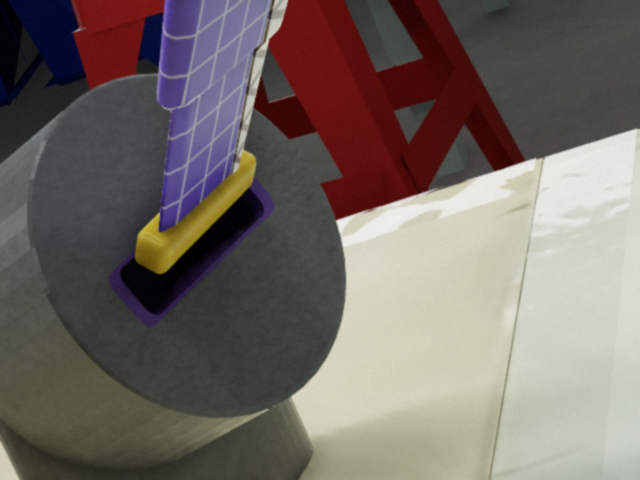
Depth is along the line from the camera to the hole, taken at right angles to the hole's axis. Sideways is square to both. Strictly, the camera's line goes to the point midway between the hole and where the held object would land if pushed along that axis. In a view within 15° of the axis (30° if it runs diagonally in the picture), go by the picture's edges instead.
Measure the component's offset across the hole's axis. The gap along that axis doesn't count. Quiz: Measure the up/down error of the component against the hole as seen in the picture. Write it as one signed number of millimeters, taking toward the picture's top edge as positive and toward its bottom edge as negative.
+3 mm

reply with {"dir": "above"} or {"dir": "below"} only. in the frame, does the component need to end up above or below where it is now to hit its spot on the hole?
{"dir": "below"}

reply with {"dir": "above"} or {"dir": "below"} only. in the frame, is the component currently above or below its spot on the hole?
{"dir": "above"}

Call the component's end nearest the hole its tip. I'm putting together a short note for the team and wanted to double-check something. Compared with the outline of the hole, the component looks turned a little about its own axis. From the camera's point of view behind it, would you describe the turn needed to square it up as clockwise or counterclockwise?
Clockwise

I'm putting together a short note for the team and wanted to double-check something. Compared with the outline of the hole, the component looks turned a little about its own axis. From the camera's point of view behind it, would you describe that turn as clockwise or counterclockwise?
Counterclockwise

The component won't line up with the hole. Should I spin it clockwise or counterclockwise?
Spin it 2° clockwise.

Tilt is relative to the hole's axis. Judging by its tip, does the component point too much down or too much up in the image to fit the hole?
down

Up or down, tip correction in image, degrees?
Up 31°

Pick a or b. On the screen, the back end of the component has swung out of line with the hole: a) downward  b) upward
b
